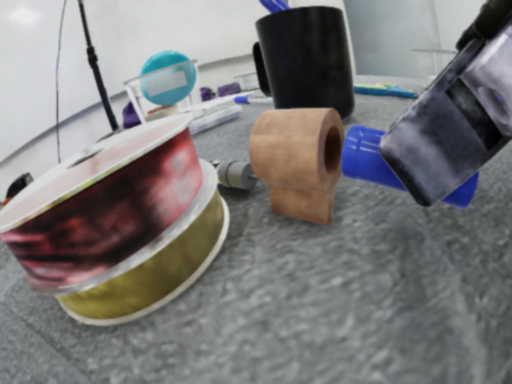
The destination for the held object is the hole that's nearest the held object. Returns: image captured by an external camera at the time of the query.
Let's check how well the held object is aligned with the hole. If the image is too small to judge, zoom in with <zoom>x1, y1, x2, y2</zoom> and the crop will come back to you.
<zoom>230, 10, 500, 280</zoom>
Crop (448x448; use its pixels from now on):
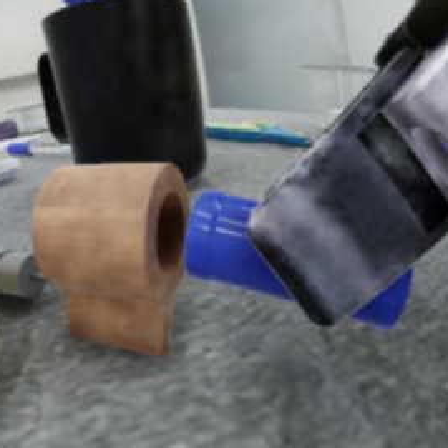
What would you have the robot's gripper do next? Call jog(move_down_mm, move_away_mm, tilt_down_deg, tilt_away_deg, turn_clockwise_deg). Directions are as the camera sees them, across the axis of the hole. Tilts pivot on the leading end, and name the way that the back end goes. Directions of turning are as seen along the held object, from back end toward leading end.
jog(0.6, 5.6, -7, -1, 0)
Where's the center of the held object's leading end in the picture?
(196, 233)
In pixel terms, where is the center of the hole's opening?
(171, 233)
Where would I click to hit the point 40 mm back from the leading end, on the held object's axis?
(396, 286)
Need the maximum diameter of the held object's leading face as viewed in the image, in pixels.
89 px
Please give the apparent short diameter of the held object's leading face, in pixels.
21 px
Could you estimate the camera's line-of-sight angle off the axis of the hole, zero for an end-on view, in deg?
71.4°
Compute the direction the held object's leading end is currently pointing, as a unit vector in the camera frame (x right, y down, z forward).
[-0.79, -0.26, 0.55]
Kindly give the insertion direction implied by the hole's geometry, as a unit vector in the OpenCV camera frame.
[-0.79, -0.15, 0.59]
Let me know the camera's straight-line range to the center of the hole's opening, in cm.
8.3 cm
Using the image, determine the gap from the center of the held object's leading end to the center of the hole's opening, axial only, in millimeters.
7.1 mm
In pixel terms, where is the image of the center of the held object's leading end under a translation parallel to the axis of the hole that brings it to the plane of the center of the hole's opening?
(162, 230)
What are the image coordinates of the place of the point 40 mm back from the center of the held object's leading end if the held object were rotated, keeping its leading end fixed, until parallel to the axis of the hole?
(402, 259)
